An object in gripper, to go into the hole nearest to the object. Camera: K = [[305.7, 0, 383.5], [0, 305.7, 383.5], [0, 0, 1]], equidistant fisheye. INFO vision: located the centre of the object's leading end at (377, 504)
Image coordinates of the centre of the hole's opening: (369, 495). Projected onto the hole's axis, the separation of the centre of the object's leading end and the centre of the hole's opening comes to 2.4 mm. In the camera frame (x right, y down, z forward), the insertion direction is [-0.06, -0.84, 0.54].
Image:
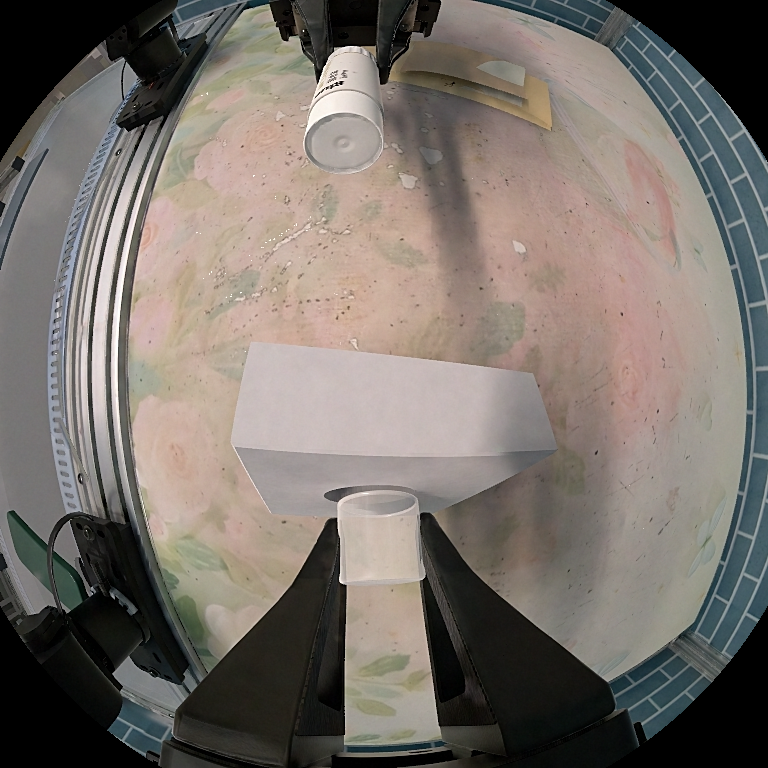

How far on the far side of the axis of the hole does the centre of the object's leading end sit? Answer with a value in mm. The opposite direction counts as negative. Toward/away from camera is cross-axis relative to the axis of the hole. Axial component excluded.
2.5
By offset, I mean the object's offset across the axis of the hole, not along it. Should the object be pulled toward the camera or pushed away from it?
pulled
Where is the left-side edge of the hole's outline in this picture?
(324, 497)
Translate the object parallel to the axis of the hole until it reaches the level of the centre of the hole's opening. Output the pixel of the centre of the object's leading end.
(377, 497)
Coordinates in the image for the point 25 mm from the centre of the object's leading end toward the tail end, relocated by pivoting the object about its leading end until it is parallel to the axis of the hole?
(382, 581)
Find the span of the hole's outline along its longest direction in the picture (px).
91 px
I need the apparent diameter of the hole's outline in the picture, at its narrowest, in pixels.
19 px
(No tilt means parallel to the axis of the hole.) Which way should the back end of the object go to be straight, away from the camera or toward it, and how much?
Away from the camera, 9 degrees.
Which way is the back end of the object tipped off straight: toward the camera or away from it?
The back end is tipped toward the camera.
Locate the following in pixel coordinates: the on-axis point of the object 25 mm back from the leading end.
(382, 581)
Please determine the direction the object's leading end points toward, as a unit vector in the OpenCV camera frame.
[-0.06, -0.75, 0.66]
